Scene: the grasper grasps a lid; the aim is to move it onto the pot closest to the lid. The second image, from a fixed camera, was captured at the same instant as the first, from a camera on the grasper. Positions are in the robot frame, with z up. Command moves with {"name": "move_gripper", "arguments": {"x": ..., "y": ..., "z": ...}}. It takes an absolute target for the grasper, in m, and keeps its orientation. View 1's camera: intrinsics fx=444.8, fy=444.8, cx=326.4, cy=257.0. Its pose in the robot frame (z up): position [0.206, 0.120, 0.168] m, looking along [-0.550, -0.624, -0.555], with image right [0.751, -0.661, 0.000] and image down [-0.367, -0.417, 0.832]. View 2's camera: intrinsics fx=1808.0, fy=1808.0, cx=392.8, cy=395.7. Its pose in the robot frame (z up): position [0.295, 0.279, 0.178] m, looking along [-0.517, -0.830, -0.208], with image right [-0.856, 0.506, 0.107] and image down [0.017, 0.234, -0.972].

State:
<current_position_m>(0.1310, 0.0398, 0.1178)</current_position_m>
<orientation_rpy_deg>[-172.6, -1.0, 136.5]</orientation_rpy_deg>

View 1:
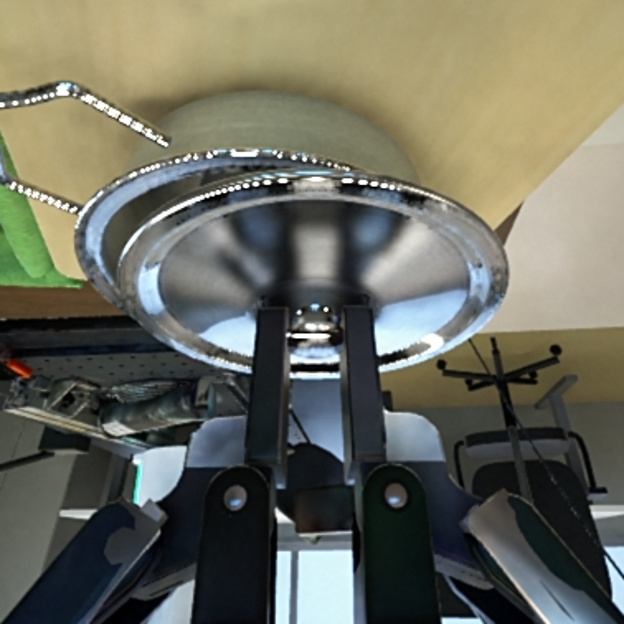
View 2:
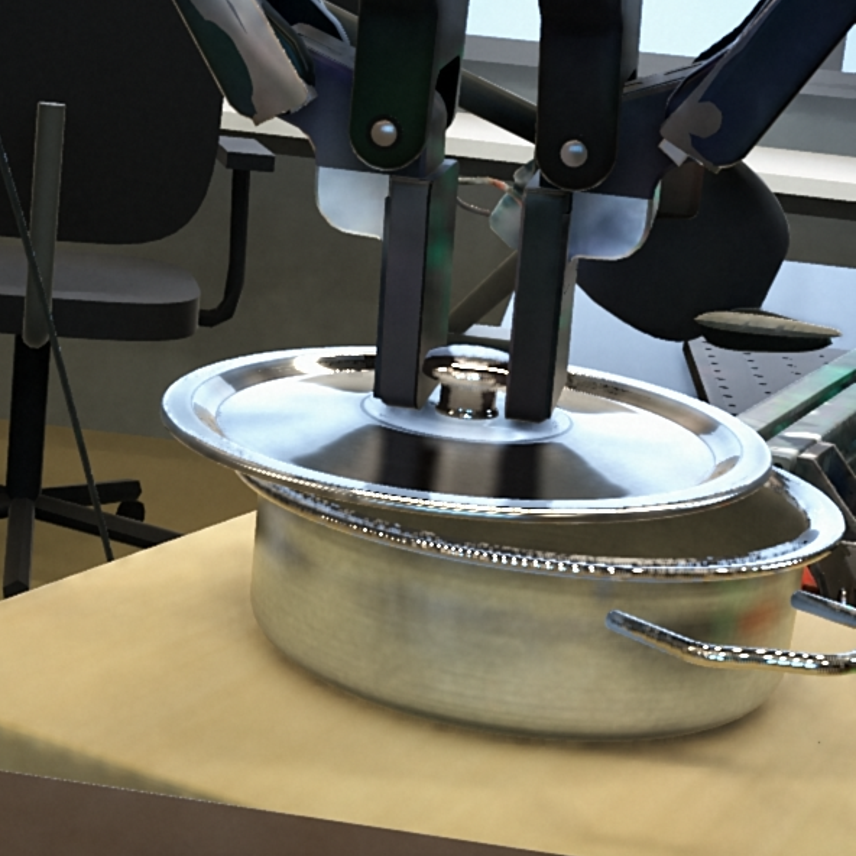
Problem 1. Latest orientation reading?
[-172.6, -1.0, 136.5]

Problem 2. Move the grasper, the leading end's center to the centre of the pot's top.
{"name": "move_gripper", "arguments": {"x": 0.1216, "y": 0.0475, "z": 0.1131}}
